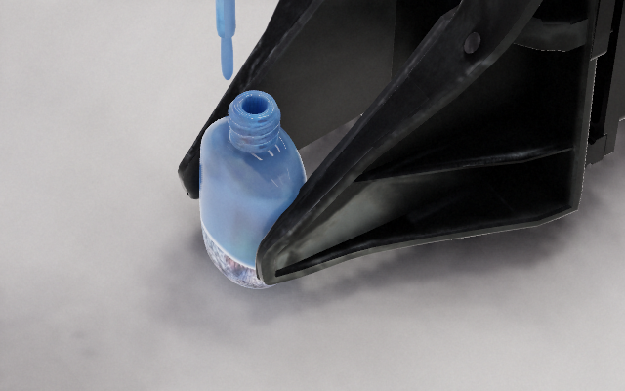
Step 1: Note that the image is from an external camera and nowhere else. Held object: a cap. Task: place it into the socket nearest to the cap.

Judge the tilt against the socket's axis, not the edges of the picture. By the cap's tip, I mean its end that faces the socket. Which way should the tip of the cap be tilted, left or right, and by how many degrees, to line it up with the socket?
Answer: Left, 2 degrees
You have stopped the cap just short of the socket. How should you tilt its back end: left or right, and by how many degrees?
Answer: Right, 2°
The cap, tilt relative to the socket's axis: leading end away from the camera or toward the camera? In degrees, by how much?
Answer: Toward, 5°
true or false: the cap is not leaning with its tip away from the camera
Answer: true
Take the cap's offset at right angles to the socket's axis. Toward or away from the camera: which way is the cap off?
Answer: Away from the camera
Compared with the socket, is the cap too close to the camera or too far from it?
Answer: Too far
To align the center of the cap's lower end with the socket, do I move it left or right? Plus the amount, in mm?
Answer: Right, 6.6 mm
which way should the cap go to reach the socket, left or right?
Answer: right
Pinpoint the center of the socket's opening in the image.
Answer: (254, 104)
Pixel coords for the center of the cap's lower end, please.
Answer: (227, 78)
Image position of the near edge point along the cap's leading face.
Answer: (227, 82)
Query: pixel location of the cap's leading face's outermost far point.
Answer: (227, 75)
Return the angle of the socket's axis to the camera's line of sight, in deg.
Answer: 47°
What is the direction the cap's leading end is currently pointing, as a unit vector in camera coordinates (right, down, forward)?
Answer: [0.00, 0.77, 0.64]
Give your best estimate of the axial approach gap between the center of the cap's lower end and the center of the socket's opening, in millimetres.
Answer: 1.9 mm
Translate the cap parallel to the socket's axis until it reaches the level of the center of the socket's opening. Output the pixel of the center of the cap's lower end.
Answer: (227, 84)
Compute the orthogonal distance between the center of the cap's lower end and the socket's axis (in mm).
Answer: 9.8 mm
